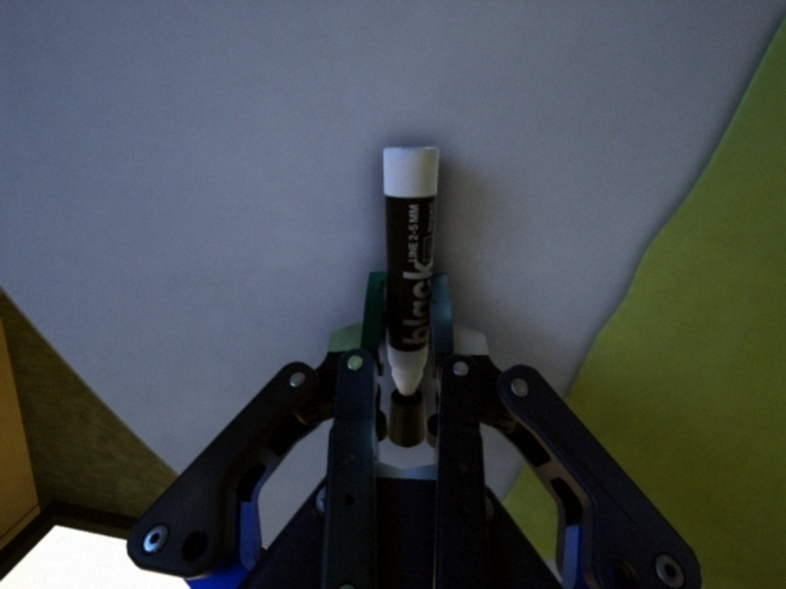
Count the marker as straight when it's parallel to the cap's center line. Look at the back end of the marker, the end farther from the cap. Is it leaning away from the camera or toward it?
Toward it
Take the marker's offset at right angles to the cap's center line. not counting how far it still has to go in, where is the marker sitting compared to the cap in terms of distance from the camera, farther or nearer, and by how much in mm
farther, 1.6 mm
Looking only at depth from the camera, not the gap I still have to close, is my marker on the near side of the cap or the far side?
It's on the far side.
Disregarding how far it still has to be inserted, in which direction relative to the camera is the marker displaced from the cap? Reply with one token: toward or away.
away
